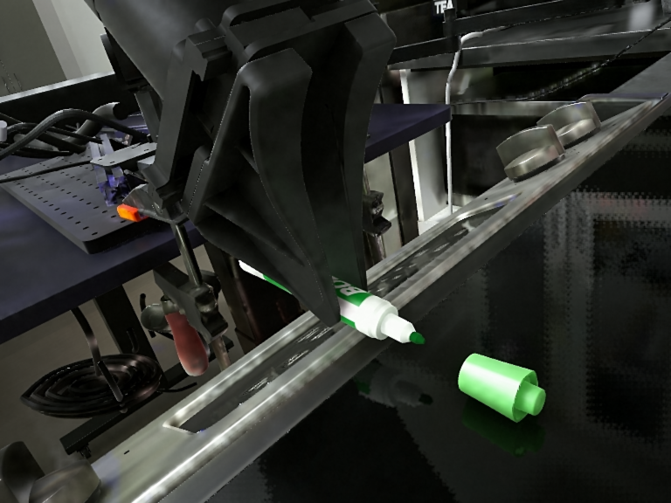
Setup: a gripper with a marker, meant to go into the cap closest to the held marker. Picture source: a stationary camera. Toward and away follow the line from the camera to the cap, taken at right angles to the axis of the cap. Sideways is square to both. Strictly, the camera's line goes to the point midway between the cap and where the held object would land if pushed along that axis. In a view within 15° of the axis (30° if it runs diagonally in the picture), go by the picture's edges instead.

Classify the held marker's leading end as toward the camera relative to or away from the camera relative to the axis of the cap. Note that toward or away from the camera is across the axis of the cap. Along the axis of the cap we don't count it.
toward
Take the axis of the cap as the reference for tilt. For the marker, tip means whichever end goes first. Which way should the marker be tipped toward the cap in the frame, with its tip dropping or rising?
rising
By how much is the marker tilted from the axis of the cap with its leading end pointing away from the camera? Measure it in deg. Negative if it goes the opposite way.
8
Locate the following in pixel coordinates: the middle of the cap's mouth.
[469, 372]
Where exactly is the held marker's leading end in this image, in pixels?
[424, 342]
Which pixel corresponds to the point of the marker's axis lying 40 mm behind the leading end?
[351, 305]
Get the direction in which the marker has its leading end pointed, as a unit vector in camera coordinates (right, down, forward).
[0.73, 0.31, -0.61]
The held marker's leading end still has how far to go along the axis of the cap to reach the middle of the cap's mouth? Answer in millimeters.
19.7 mm
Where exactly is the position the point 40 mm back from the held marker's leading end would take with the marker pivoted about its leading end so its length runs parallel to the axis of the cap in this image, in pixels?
[355, 313]
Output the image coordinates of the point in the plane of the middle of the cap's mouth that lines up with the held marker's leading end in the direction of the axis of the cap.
[466, 359]
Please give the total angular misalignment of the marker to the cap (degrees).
9°
